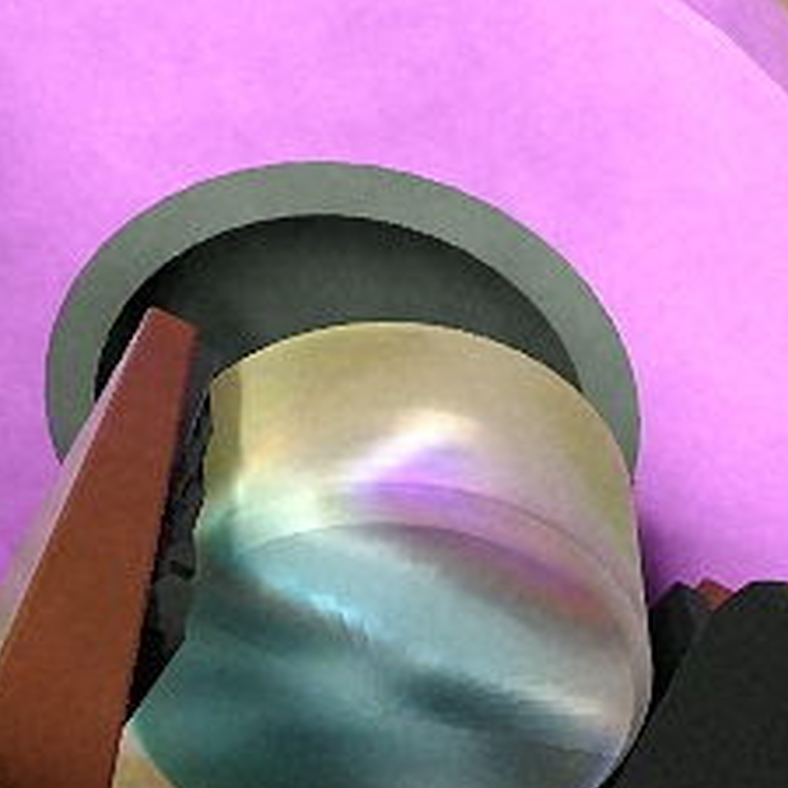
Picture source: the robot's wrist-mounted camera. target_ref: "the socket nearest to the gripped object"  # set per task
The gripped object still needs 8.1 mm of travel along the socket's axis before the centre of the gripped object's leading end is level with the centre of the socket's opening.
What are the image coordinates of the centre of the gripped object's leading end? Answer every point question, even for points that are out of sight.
(388,532)
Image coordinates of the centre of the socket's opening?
(339,439)
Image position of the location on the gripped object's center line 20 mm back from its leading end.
(380,688)
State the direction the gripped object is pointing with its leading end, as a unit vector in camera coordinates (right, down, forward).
[0.01, -0.65, 0.76]
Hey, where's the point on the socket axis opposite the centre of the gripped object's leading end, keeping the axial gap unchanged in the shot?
(327,493)
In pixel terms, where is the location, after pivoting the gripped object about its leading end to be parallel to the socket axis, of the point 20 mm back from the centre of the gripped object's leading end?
(364,689)
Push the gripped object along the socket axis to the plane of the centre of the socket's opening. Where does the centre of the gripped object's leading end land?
(397,477)
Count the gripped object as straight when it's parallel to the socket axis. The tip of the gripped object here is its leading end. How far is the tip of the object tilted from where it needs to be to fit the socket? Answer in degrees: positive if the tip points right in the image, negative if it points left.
-4°
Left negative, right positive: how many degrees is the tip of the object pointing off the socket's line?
-4°
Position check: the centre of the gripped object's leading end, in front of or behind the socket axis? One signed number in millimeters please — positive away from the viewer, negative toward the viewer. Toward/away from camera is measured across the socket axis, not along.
+4
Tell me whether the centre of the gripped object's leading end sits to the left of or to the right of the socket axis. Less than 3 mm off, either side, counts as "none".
Right
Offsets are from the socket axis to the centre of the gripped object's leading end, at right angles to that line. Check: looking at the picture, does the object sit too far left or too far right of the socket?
Too far right
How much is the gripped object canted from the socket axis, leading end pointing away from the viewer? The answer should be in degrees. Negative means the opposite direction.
+1
